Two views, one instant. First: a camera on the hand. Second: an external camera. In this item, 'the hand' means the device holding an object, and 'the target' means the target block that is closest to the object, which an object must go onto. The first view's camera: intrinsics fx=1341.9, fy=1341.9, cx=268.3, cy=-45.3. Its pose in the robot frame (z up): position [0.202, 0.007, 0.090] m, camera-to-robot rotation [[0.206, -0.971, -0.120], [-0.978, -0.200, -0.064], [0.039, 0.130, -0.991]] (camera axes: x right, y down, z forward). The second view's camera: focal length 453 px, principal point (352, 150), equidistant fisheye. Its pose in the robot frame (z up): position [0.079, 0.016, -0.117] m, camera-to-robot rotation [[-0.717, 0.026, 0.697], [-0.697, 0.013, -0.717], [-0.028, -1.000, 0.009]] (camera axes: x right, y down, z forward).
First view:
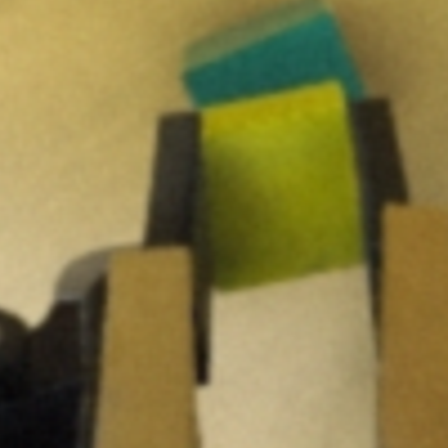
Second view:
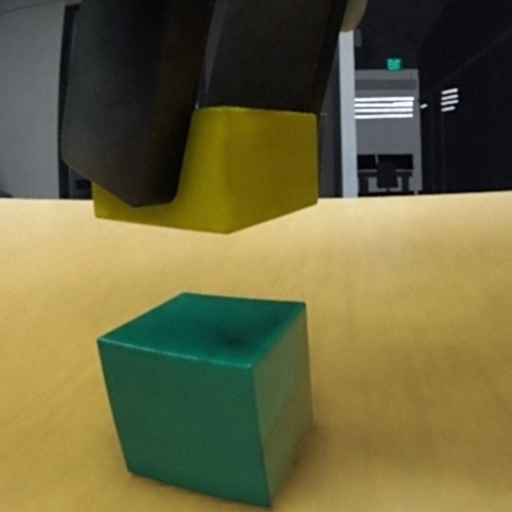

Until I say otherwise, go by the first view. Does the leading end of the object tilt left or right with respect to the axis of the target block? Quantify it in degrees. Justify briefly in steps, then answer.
Leading end at (278, 170)
10 mm back along its center line: (279, 190)
If it were straight, that would be at (281, 188)
The difference has a component of 1.9 px left
At about 6.34 px/mm, that's 1.9 / 6.34 = 0.3 mm
Its back end leans asin(0.3 / 10) = 2° that way, so its leading end points right
=> Right, 2°
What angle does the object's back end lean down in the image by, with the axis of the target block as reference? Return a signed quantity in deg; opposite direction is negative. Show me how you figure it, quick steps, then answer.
Leading end at (278, 170)
10 mm back along its center line: (279, 190)
If it were straight, that would be at (281, 188)
The difference has a component of 1.6 px down in the image
At about 6.15 px/mm, that's 1.6 / 6.15 = 0.3 mm
Its back end leans asin(0.3 / 10) = 2° that way, so its leading end points up in the image
=> +2
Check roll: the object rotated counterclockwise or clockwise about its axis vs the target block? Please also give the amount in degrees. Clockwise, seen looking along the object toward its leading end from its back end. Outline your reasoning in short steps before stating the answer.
Across its leading end, its midline runs from (203, 186) to (354, 154)
Matched to the target block, that would run from (207, 199) to (350, 141)
So it's rolled about 11° clockwise
=> Clockwise, 11°
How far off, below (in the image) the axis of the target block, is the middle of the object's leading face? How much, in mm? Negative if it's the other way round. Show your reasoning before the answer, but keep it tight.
Leading end at (278, 170), target block at (284, 112)
Gap along the axis ≈ 19.2 mm
Pushed straight on, it lands at (273, 139)
Its miss has a component of 26.5 px down in the image
Scale that way ≈ 5.45 px/mm
Offset = 26.5 / 5.45 = 4.9 mm
=> +4.9
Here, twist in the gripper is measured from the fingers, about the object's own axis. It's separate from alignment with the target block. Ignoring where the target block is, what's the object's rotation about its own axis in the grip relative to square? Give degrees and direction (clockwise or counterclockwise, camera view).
6° counterclockwise
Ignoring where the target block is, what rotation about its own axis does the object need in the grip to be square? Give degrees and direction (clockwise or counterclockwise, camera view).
6° clockwise
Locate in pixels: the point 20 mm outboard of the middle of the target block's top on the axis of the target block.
(291, 143)
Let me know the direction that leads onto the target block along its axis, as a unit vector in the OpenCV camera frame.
[-0.04, -0.13, 0.99]
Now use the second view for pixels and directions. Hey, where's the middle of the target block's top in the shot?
(208, 320)
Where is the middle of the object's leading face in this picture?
(209, 212)
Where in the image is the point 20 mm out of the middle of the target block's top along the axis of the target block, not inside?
(199, 205)
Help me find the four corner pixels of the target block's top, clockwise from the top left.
(92, 337), (182, 290), (308, 300), (251, 366)
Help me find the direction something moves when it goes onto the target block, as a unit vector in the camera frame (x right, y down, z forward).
[0.03, 1.00, -0.01]
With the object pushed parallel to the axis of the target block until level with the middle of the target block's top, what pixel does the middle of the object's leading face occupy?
(218, 330)
